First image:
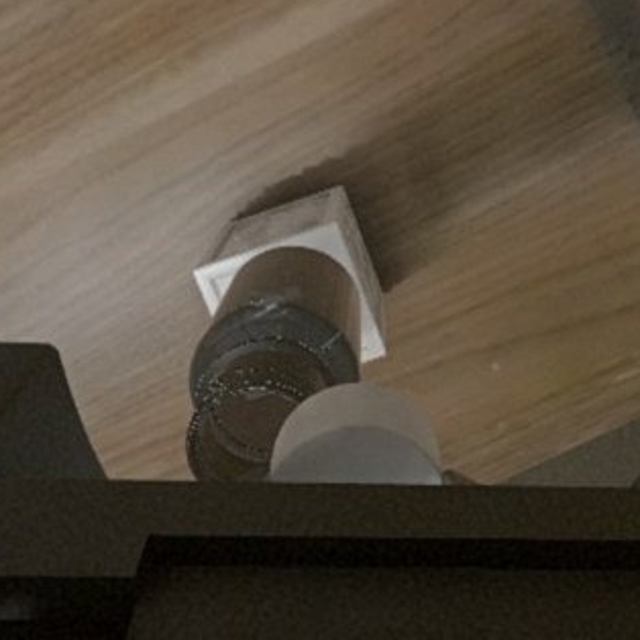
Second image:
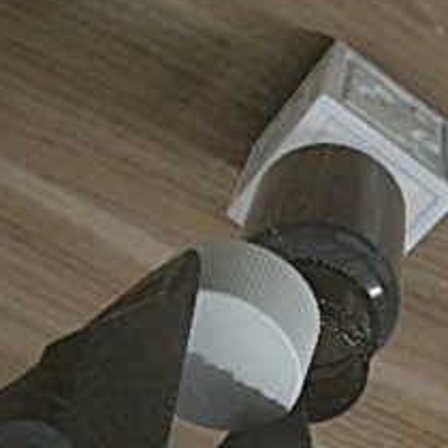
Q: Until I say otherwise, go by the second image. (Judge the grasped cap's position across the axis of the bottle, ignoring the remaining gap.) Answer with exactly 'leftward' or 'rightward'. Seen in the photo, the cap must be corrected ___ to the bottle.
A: rightward
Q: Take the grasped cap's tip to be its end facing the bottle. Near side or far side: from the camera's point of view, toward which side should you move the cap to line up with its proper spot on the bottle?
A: Far side
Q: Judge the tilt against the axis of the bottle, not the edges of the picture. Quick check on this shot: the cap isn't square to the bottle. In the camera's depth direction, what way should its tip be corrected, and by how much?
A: Away from the camera, 3°
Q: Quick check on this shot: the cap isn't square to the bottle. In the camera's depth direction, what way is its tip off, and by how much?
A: Toward the camera, 3°
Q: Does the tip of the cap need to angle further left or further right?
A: Further left
